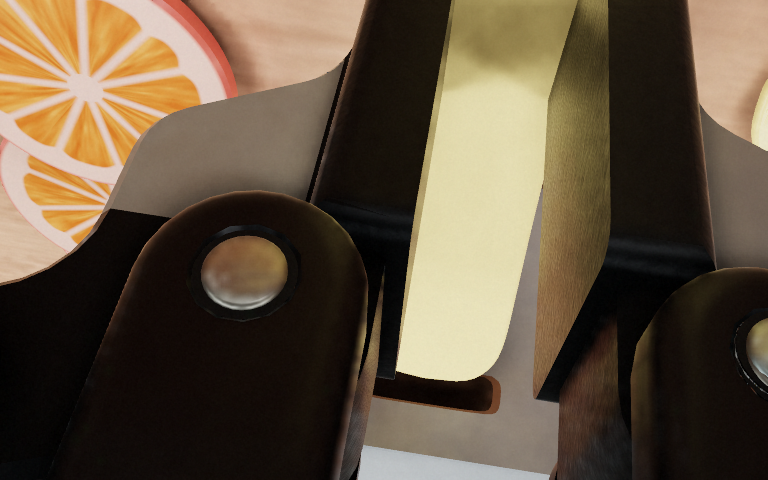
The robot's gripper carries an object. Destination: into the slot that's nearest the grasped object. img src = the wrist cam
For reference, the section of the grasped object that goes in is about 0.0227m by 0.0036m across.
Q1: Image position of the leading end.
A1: (426, 372)
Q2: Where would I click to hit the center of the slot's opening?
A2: (423, 385)
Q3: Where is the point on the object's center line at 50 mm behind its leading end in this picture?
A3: (457, 200)
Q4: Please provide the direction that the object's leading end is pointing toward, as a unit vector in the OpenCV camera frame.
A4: [-0.03, 0.58, 0.82]
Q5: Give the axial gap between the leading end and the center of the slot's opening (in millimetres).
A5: 6.9 mm
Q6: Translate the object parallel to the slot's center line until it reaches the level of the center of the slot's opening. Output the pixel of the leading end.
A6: (423, 385)
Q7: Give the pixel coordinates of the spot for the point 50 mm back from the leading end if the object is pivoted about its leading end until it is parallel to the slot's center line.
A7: (459, 224)
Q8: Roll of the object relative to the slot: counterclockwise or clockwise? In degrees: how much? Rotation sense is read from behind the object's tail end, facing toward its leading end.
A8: clockwise, 0.8°
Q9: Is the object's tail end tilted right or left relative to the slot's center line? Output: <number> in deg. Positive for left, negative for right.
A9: 1.0
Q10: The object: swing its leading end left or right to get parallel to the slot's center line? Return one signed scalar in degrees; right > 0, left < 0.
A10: -1.0
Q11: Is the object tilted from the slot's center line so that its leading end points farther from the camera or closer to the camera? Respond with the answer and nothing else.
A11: closer
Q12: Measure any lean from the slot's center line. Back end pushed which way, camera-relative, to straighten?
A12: Toward the camera.
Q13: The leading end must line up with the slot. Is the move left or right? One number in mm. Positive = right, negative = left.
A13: -0.1
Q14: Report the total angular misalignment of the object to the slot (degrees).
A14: 4.2°
